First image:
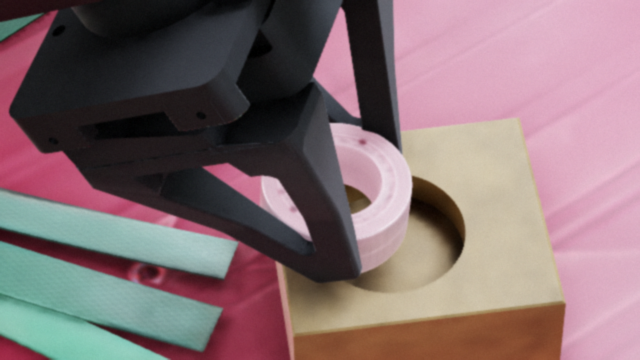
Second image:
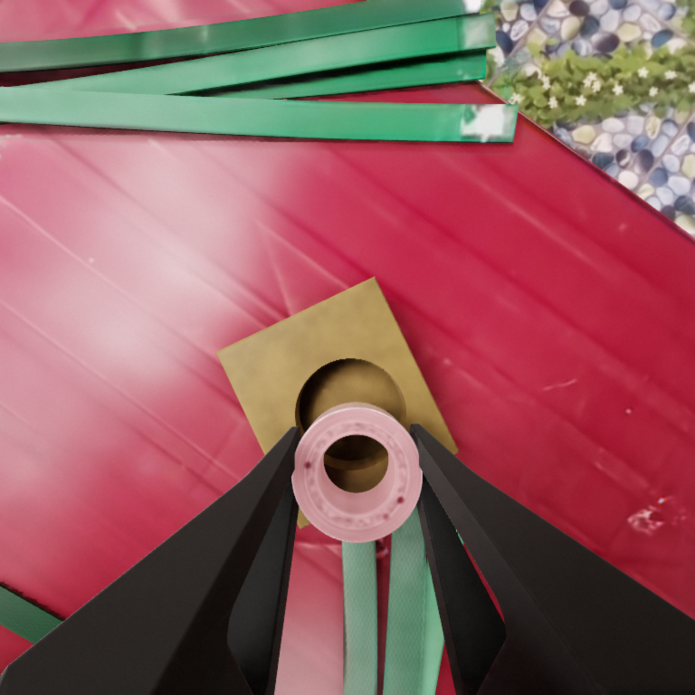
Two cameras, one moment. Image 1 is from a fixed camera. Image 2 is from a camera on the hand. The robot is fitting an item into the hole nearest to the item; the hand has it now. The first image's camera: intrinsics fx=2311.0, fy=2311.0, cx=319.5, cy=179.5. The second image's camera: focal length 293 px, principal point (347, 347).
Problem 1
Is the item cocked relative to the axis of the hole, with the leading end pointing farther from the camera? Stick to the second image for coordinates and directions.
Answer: yes
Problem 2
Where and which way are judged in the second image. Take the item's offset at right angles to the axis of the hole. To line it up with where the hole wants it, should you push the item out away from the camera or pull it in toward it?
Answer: Pull in
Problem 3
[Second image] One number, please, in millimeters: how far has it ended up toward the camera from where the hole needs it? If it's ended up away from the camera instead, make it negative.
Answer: -15.8 mm
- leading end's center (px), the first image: (333, 217)
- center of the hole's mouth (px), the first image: (389, 231)
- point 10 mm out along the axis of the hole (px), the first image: (389, 209)
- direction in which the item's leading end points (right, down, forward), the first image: [-0.05, 0.63, 0.78]
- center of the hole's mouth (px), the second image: (350, 414)
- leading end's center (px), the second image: (355, 458)
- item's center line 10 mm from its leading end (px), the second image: (356, 467)
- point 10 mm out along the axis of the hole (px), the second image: (351, 420)
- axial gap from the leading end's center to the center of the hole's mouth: 2.9 mm
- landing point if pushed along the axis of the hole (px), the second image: (355, 455)
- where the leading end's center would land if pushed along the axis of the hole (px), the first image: (333, 223)
